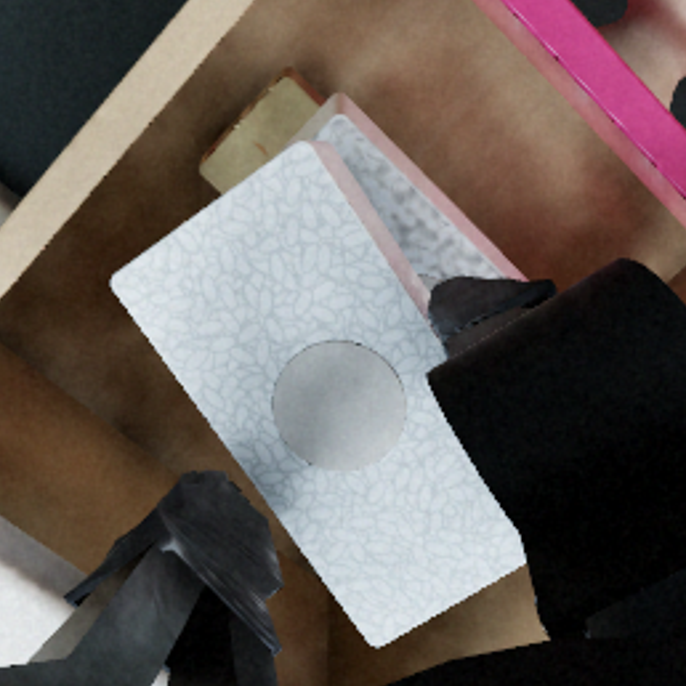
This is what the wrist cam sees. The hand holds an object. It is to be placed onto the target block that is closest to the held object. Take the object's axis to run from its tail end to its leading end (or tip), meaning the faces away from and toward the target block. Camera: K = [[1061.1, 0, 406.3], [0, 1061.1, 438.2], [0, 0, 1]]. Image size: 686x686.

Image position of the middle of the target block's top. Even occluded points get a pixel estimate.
(413, 332)

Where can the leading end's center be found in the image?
(357, 381)

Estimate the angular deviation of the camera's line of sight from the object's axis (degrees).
14°

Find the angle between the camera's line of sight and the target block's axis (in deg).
22°

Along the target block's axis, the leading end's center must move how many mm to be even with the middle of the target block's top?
9 mm

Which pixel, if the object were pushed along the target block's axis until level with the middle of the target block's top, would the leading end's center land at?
(356, 359)

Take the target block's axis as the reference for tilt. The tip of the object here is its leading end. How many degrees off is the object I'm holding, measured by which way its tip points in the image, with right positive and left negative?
7°

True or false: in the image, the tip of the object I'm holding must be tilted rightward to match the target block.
False

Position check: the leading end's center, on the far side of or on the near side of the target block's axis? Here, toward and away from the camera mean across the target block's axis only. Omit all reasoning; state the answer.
far side

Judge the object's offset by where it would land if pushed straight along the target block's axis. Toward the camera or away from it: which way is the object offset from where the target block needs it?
Away

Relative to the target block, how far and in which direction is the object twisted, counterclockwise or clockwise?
It's twisted 11° clockwise.

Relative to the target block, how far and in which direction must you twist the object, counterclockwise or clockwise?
Twist it 11° counterclockwise.

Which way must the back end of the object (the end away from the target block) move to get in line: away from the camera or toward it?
Away from the camera

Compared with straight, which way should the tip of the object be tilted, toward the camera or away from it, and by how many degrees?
Toward the camera, 13°
